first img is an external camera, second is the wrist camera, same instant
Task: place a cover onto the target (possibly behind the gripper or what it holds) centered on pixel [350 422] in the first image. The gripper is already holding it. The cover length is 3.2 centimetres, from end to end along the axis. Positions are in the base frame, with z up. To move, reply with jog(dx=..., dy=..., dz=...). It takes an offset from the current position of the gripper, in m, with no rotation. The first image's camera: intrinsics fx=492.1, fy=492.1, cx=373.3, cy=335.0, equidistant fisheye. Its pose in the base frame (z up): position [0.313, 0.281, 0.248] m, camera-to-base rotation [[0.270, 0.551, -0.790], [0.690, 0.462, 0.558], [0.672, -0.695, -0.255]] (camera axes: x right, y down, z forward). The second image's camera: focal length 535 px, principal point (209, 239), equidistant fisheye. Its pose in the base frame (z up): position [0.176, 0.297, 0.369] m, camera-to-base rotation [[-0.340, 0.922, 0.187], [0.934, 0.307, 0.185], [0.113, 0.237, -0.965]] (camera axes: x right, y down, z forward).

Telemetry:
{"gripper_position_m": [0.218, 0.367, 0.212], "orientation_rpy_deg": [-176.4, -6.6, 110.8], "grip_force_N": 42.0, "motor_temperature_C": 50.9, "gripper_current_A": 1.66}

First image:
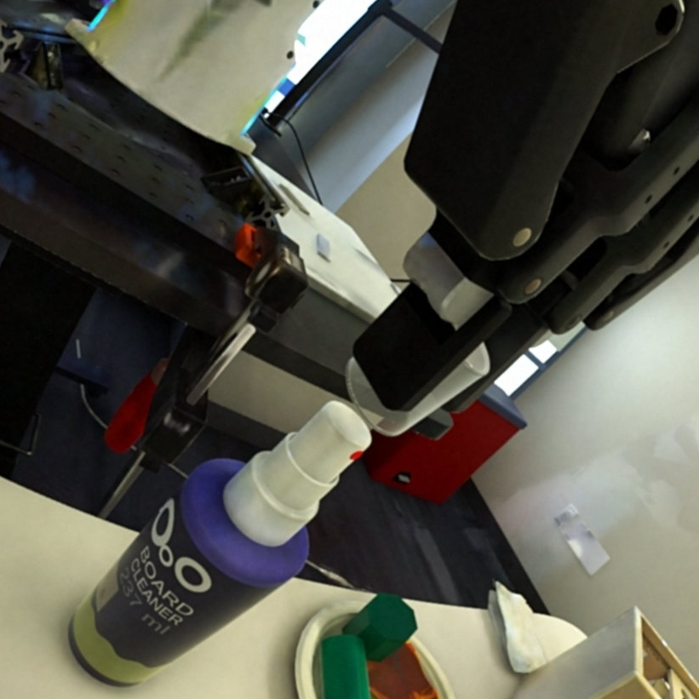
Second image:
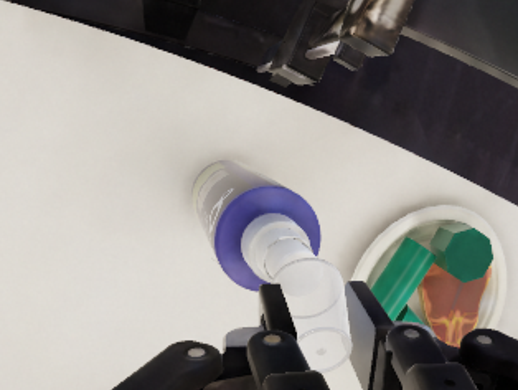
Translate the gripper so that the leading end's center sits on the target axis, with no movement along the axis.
jog(dx=-0.001, dy=0.001, dz=0.000)
